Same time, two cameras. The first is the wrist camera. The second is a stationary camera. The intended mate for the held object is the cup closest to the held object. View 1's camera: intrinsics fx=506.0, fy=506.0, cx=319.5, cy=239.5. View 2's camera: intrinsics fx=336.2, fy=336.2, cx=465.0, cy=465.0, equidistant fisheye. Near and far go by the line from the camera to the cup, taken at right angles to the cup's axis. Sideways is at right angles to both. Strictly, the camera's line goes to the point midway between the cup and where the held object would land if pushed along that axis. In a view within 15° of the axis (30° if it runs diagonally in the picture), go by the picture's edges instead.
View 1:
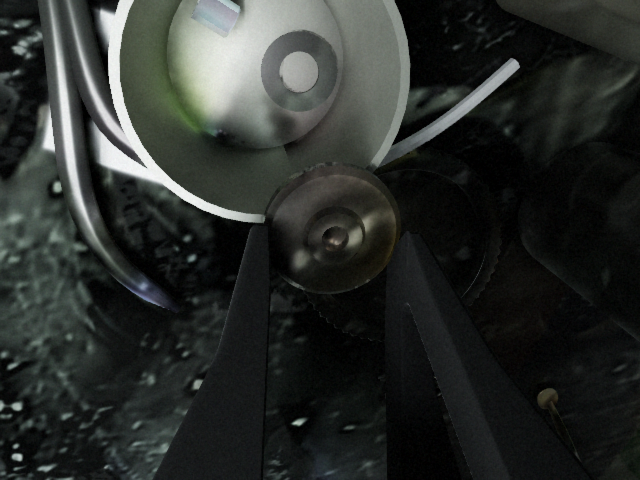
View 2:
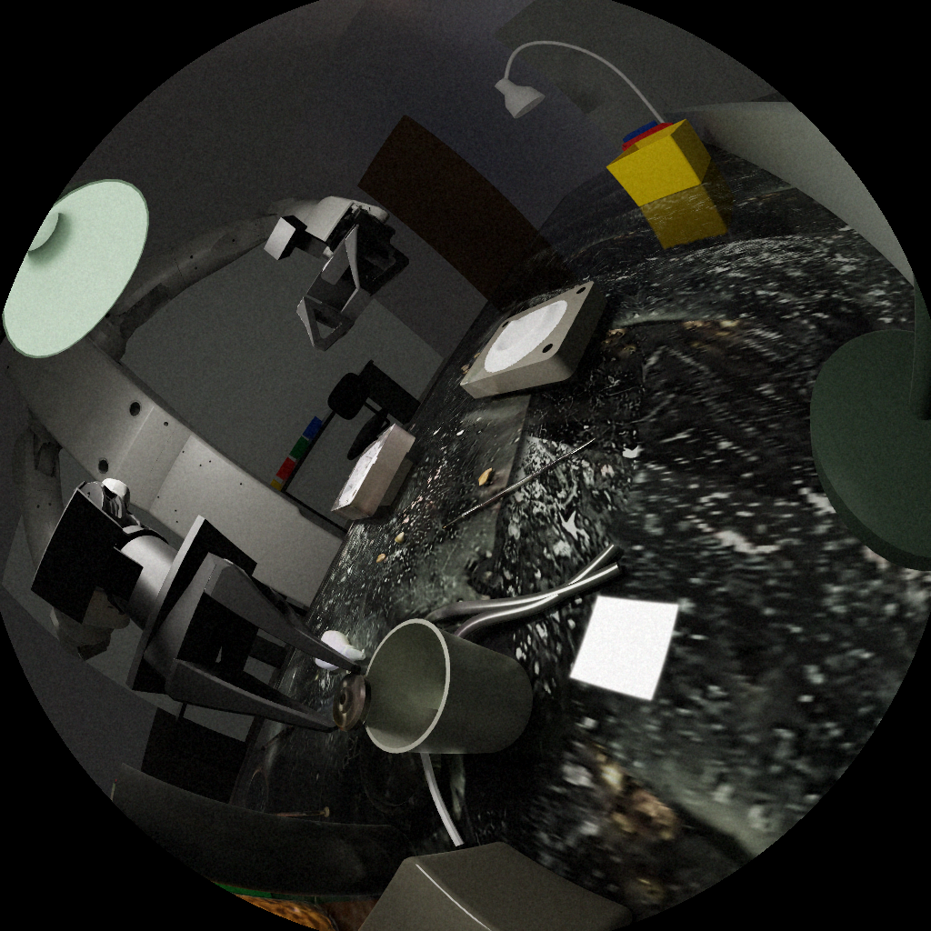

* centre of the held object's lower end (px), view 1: (330, 226)
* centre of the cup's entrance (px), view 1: (265, 84)
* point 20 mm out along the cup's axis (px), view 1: (271, 99)
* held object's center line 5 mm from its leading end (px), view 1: (333, 235)
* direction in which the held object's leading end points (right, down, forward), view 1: [-0.14, -0.41, 0.90]
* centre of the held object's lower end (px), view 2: (356, 702)
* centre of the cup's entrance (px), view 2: (399, 684)
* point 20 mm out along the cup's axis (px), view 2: (356, 671)
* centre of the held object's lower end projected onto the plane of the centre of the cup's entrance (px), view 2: (356, 703)
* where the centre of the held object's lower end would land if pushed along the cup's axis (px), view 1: (329, 225)
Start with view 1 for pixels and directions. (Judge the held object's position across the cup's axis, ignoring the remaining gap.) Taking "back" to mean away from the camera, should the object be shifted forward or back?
forward
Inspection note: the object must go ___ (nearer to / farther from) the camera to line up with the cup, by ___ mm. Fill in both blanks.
Nearer to, 34 mm
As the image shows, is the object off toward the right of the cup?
Yes
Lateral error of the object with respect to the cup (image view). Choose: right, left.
Right
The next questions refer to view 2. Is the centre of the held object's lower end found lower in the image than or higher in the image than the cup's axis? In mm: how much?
lower, 14 mm
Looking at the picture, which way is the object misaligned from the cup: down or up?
Down
